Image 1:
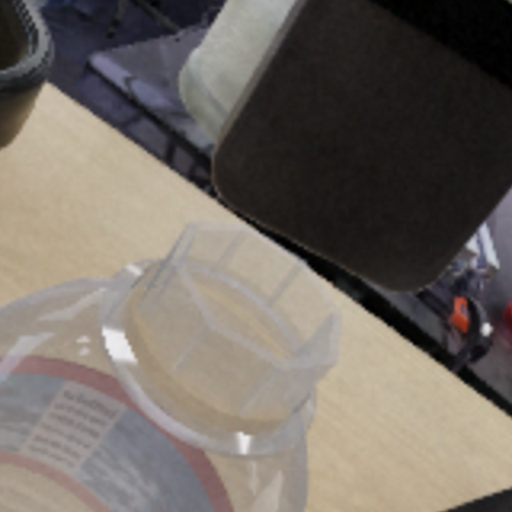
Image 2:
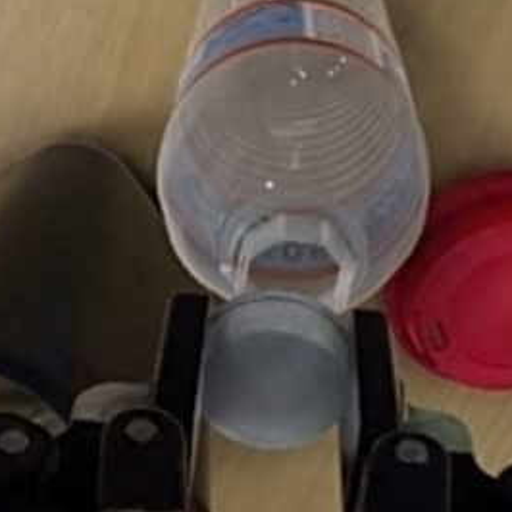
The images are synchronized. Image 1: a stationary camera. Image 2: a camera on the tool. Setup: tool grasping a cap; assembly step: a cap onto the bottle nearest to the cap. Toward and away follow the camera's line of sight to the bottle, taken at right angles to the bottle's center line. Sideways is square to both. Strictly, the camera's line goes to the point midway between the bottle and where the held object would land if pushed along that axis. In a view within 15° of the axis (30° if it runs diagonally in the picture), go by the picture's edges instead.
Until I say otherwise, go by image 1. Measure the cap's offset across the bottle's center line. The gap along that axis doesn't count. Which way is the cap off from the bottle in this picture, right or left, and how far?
Left, 6.4 mm
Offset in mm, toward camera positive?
-1.3 mm
